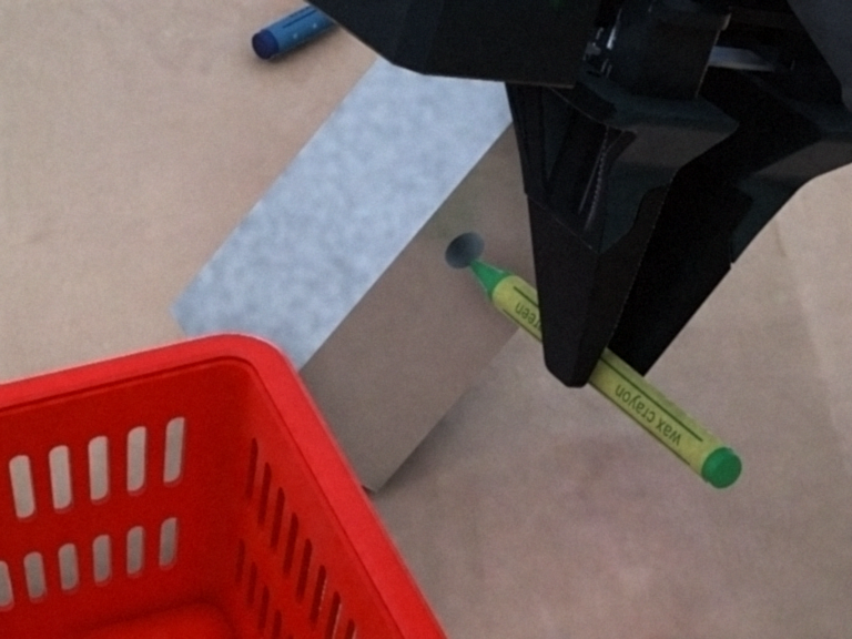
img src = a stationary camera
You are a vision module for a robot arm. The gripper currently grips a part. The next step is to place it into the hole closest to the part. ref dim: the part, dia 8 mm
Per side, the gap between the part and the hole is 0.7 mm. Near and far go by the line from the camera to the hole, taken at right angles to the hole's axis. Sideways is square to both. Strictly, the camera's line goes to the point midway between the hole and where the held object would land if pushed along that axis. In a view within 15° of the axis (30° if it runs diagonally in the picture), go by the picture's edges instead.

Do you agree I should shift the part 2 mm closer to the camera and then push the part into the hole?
Not yet. Tilt the part's back end 8° left and 2° farther from the camera, pivoting on its leading end. Then make that move, and slide it straight in.
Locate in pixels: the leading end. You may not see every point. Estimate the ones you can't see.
[473, 263]
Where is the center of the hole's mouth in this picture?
[464, 250]
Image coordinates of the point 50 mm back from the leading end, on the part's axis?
[604, 372]
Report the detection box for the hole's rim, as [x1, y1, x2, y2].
[444, 232, 484, 268]
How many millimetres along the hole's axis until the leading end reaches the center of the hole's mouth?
3 mm
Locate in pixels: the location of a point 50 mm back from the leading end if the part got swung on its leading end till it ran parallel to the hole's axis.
[581, 401]
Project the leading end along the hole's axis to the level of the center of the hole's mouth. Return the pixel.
[466, 255]
